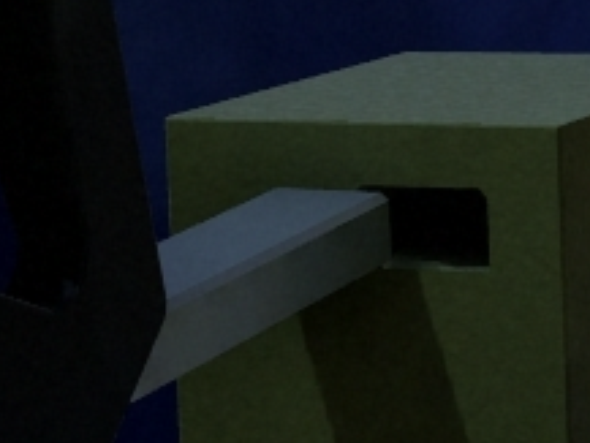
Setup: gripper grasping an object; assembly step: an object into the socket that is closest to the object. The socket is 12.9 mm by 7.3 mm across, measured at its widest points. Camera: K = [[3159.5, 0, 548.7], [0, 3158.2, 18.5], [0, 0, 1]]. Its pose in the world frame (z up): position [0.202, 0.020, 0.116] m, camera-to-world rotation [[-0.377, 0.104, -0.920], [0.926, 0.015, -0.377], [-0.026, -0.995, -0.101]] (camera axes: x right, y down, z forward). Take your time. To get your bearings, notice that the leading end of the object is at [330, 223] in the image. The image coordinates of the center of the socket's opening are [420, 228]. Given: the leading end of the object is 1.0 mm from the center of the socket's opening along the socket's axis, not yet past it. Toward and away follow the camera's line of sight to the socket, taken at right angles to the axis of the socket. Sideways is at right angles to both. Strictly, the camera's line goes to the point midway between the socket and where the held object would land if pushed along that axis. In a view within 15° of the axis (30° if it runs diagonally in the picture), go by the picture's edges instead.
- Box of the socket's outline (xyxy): [352, 184, 490, 272]
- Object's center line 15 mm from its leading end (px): [251, 263]
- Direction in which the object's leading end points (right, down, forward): [0.38, -0.16, 0.91]
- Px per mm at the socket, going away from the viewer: 10.3
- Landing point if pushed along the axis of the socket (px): [335, 221]
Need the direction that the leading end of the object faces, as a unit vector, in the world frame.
[-1.00, 0.01, 0.06]
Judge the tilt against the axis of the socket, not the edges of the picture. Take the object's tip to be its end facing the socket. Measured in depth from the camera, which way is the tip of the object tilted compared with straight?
Toward the camera
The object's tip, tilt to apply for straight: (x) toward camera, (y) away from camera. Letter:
y
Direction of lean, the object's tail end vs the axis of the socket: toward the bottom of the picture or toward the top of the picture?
Down
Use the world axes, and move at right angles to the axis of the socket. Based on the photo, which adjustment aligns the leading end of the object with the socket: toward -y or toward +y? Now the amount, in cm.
0.83 cm +y
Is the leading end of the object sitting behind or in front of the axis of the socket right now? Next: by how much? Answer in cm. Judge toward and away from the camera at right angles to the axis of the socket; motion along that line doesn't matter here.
0.76 cm behind
